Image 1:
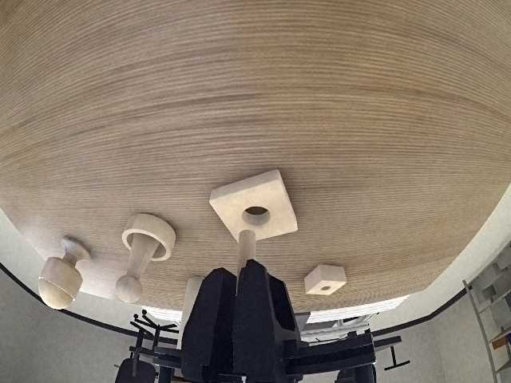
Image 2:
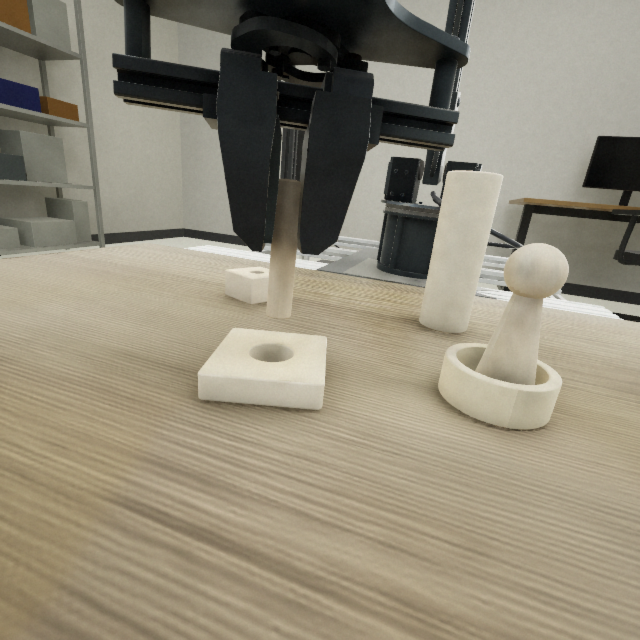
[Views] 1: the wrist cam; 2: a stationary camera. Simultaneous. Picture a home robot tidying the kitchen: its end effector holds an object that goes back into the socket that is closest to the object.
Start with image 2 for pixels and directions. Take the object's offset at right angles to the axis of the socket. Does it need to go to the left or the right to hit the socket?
left

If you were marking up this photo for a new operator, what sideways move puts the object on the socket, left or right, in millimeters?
Left, 1.9 mm

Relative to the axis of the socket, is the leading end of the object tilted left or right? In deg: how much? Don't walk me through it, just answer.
left, 1°

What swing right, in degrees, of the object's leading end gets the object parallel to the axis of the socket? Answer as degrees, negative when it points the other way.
1

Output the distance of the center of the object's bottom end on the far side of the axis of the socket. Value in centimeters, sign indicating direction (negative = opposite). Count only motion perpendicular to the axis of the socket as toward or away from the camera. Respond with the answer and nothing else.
-0.67

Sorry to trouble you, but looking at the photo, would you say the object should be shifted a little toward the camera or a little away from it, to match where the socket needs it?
away

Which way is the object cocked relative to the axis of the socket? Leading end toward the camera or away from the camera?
toward
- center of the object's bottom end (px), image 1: (247, 233)
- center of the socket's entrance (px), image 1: (256, 217)
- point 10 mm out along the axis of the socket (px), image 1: (256, 229)
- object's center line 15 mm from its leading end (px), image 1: (246, 257)
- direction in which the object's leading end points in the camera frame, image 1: [0.00, -0.70, 0.72]
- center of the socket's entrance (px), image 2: (271, 351)
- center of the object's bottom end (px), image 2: (278, 316)
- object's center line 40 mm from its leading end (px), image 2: (287, 201)
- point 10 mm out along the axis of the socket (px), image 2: (272, 327)
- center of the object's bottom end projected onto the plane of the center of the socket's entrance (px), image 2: (275, 359)
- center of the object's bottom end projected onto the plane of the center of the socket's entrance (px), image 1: (248, 211)
